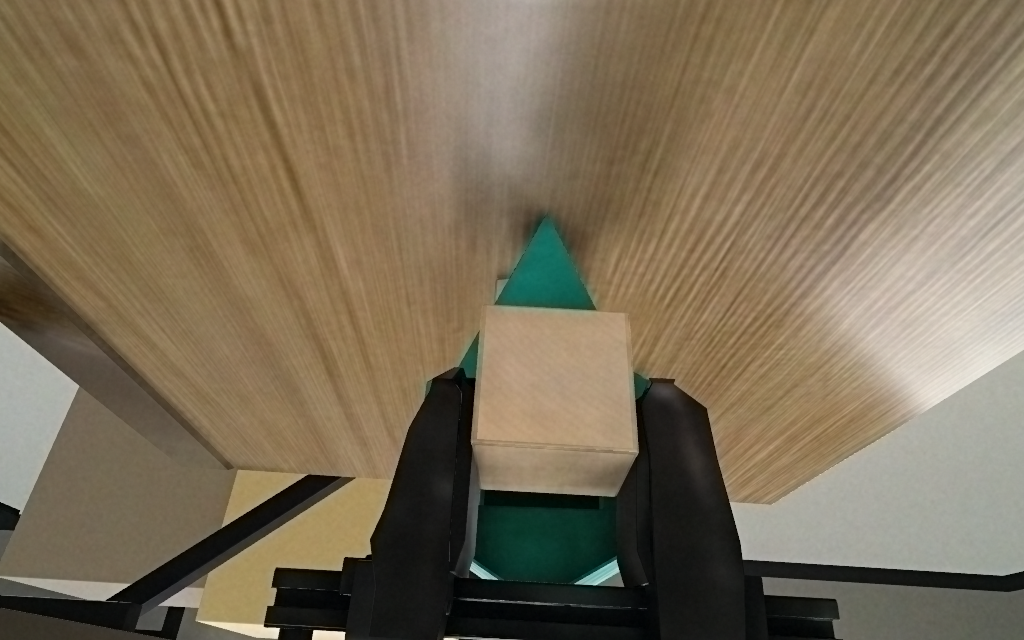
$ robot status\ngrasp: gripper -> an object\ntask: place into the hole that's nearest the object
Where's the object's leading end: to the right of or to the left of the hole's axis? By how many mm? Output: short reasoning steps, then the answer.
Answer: Leading end at (548, 430), hole at (540, 448)
Gap along the axis ≈ 19.0 mm
Pushed straight in, it lands at (549, 457)
Its miss has a component of 9.0 px right
Scale that way ≈ 3.84 px/mm
Offset = 9.0 / 3.84 = 2.3 mm
Answer: 2.3 mm right
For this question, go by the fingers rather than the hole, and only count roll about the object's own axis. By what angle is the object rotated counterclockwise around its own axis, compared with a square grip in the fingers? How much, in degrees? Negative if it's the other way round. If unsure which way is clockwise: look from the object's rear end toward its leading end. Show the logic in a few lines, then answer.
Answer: Across its leading end, its midline runs from (482, 426) to (615, 434)
Square in the fingers, that would run from (482, 426) to (615, 434)
So it's rolled about 0°
Answer: 0
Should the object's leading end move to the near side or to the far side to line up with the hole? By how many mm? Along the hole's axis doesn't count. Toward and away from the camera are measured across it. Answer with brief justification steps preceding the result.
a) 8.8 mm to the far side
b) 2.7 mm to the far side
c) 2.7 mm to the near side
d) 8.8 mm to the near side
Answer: Leading end at (548, 430), hole at (540, 448)
Gap along the axis ≈ 19.0 mm
Pushed straight in, it lands at (549, 457)
Its miss has a component of 10.0 px to the near side
Scale that way ≈ 3.7 px/mm
Offset = 10.0 / 3.7 = 2.7 mm
Answer: b
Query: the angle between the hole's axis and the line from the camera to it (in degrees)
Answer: 20
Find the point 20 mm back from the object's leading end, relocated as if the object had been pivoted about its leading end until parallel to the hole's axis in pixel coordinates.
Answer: (547, 394)
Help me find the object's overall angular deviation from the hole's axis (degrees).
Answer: 4
